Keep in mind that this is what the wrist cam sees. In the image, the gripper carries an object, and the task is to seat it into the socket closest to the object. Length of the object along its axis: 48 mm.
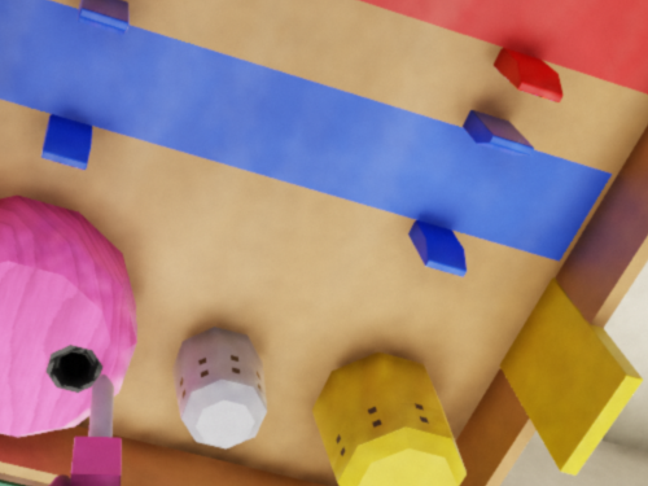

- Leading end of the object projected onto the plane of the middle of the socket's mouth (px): x=103, y=372

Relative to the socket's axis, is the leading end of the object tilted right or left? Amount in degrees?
1° right

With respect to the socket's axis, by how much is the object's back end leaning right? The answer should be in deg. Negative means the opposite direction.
-1

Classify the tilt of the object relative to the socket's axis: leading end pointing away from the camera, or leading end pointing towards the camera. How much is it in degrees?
5° away
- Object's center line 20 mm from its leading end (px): x=100, y=434
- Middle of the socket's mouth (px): x=74, y=369
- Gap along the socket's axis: 2 mm

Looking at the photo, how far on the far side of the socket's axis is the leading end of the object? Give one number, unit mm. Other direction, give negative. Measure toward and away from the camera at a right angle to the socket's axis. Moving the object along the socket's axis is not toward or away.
0

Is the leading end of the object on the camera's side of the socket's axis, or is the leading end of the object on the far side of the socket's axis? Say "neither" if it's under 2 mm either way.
neither
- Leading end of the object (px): x=103, y=377
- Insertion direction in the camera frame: [0.00, -0.55, 0.83]
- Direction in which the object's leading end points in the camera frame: [0.01, -0.47, 0.88]

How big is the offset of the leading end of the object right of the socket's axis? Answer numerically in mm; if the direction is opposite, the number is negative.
+6

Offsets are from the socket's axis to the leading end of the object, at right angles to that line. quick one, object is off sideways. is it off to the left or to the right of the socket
to the right
